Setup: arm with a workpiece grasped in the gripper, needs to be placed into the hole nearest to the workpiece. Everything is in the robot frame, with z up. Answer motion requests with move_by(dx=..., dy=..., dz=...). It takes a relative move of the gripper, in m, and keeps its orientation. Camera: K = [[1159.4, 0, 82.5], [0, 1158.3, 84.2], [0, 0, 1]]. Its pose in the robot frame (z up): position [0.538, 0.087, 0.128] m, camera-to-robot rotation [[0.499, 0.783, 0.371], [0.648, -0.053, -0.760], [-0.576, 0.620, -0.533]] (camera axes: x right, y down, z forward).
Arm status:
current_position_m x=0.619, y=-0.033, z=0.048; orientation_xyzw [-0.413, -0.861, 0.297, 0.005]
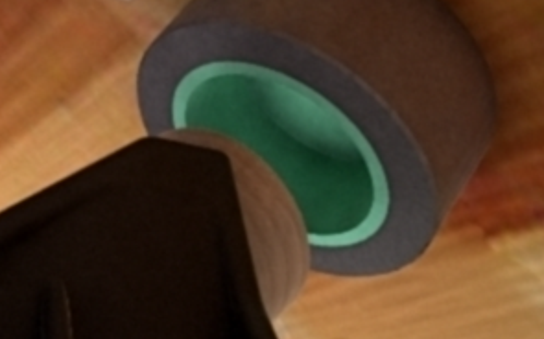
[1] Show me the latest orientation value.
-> [-0.413, -0.861, 0.297, 0.005]
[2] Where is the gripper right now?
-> x=0.619, y=-0.033, z=0.048
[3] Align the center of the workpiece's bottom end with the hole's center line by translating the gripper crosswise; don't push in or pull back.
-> move_by(dx=0.003, dy=-0.002, dz=0.000)
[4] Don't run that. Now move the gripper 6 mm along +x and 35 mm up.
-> move_by(dx=0.006, dy=0.000, dz=0.035)
